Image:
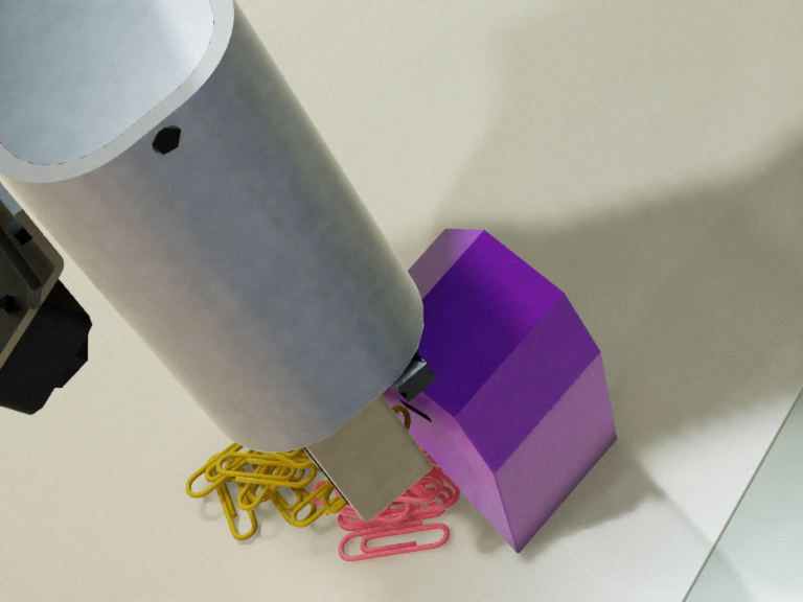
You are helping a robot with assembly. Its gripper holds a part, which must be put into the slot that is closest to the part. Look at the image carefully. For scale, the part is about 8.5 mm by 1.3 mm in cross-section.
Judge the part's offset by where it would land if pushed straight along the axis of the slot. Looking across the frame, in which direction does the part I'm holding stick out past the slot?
To the left.
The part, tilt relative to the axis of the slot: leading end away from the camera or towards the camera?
towards
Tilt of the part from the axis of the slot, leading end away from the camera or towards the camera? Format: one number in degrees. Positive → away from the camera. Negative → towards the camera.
-23
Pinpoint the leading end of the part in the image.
(406, 408)
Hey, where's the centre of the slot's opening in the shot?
(415, 410)
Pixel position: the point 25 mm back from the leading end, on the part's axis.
(339, 496)
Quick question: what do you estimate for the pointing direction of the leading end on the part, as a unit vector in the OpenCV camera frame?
[0.59, -0.79, -0.17]
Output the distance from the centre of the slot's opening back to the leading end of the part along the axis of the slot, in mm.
1.3 mm
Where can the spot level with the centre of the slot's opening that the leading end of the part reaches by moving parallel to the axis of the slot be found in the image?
(410, 404)
